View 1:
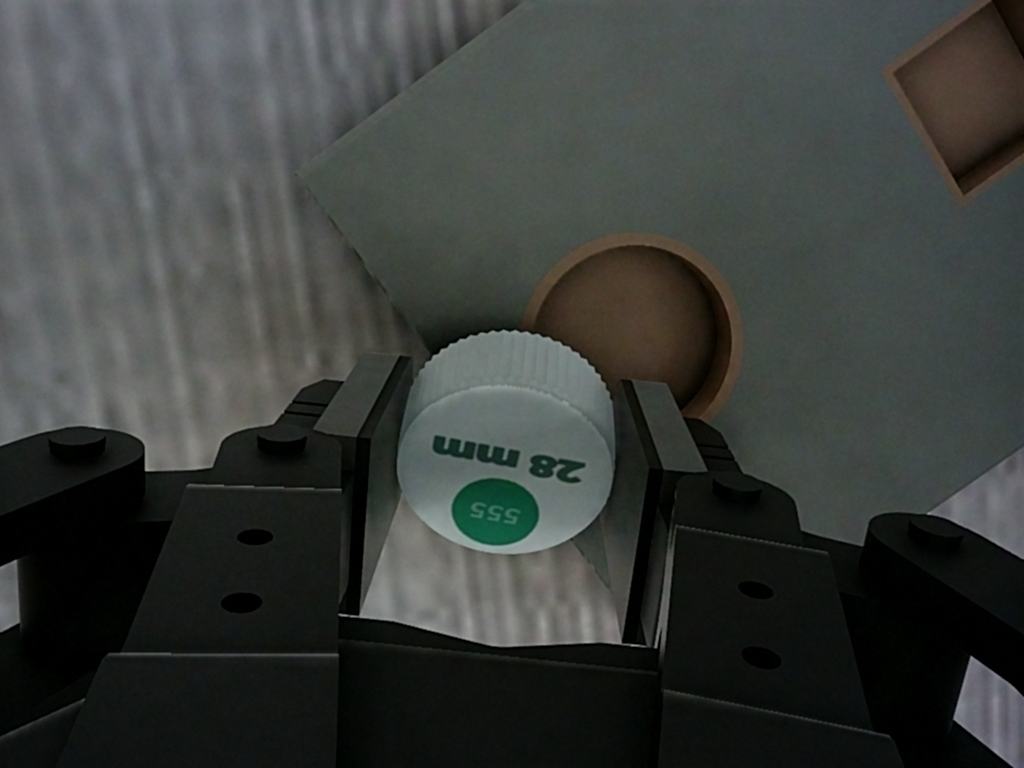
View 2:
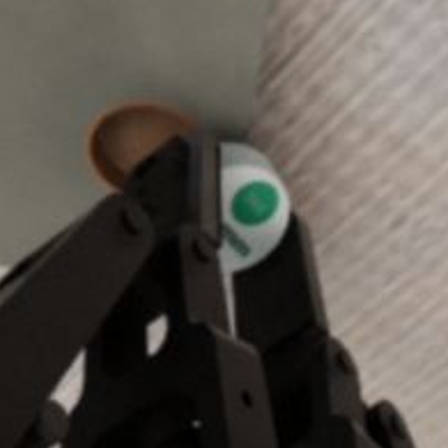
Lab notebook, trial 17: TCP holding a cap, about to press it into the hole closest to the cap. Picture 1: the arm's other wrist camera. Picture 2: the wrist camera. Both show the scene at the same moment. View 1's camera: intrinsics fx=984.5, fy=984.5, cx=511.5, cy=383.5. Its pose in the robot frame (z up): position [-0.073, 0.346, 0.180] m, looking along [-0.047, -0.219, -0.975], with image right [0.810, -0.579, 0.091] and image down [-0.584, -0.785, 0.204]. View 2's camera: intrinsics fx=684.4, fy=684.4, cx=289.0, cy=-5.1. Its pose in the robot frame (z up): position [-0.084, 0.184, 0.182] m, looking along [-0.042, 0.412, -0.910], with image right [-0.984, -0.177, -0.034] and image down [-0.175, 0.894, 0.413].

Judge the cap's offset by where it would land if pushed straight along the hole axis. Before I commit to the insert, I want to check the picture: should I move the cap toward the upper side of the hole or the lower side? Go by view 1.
Move it toward the upper side in the picture.
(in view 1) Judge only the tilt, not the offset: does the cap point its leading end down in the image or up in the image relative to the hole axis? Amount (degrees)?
up, 21°
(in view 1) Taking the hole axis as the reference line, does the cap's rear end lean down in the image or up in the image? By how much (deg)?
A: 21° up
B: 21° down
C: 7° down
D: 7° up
B
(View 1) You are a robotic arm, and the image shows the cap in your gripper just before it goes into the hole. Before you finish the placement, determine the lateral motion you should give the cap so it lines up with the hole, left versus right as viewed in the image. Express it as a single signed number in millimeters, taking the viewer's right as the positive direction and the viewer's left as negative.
+20 mm
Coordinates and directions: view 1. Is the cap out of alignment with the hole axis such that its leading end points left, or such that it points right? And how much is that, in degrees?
right, 8°
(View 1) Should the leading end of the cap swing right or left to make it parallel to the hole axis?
left
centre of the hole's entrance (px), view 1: (632, 348)
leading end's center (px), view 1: (509, 419)
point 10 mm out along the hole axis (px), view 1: (646, 359)
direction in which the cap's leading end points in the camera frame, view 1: [0.05, -0.54, 0.84]
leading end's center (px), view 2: (220, 195)
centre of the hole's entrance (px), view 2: (148, 154)
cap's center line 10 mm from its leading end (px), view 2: (229, 215)
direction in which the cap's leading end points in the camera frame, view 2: [-0.32, -0.25, 0.92]
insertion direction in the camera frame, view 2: [0.03, -0.41, 0.91]
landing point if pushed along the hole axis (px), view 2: (224, 178)
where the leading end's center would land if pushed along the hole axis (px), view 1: (505, 409)
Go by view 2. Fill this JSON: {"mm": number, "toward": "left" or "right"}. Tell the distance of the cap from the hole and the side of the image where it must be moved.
{"mm": 22, "toward": "left"}
